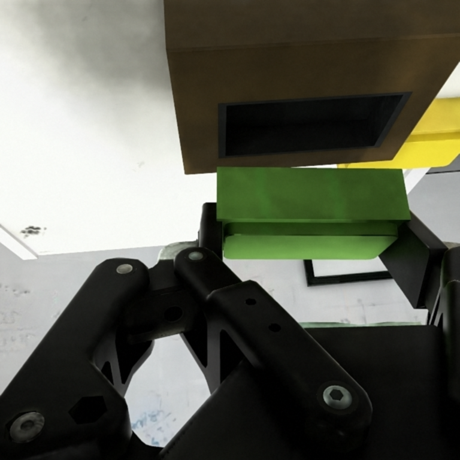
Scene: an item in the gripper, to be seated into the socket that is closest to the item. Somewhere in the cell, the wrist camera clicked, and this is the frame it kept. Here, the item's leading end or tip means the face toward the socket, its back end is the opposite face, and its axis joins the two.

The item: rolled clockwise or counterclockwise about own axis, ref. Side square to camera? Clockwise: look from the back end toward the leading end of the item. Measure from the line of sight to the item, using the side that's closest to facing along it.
Clockwise

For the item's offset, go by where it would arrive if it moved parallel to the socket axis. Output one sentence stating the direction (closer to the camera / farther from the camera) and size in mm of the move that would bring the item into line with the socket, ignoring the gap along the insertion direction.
Move it 1 mm closer to the camera.

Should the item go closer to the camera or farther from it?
Closer
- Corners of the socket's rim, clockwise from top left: (226,105), (403,94), (373,145), (225,156)

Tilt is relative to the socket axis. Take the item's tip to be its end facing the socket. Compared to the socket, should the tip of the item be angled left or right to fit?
Left.

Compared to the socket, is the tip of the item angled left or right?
Right.
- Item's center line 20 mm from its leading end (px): (305,238)

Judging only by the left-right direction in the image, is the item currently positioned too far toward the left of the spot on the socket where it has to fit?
Yes
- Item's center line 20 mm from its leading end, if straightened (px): (310,237)
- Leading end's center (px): (301,188)
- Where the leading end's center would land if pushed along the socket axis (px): (291,133)
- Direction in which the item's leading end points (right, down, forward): [-0.01, -0.93, 0.37]
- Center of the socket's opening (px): (307,127)

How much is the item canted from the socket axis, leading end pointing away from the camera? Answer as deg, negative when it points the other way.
0
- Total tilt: 5°
